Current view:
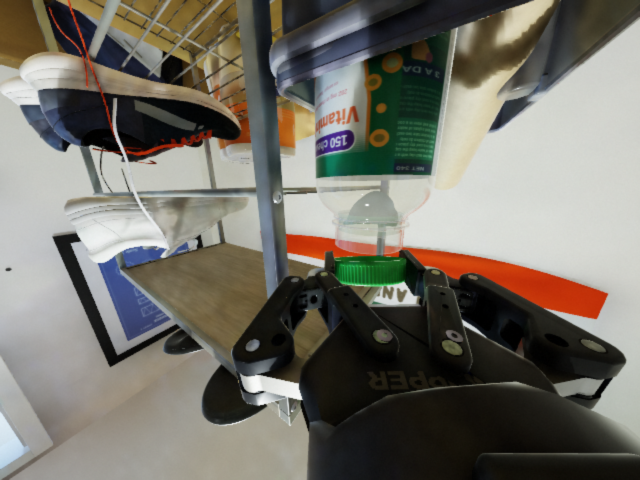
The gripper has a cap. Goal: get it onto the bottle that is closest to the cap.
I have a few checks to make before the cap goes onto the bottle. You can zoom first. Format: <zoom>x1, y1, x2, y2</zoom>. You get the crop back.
<zoom>300, 210, 420, 330</zoom>
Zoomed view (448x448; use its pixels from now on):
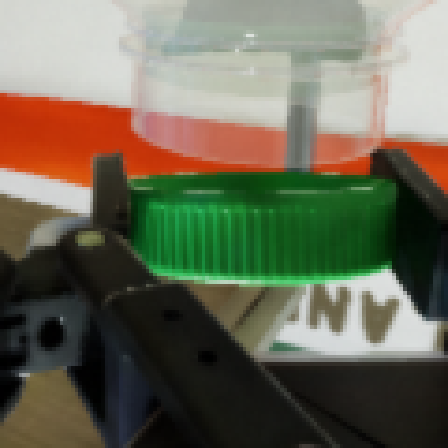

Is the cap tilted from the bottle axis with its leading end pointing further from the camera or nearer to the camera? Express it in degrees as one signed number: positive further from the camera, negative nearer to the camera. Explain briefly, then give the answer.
Leading end at [248, 180]
10 mm back along its center line: [250, 226]
If it were straight, that would be at [246, 222]
The difference has a component of 5.0 px nearer to the camera
At about 1.84 px/mm, that's 5.0 / 1.84 = 2.7 mm
Its tail end leans asin(2.7 / 10) = 16° that way, so its leading end points further from the camera
=> +16

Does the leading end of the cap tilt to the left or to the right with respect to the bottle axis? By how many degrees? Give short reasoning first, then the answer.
Leading end at [248, 180]
10 mm back along its center line: [250, 226]
If it were straight, that would be at [246, 222]
The difference has a component of 3.7 px to the right
At about 4.63 px/mm, that's 3.7 / 4.63 = 0.8 mm
Its tail end leans asin(0.8 / 10) = 5° that way, so its leading end points to the left
=> 5° left
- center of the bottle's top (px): [252, 127]
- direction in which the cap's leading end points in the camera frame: [-0.02, -1.00, 0.02]
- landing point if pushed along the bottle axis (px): [252, 119]
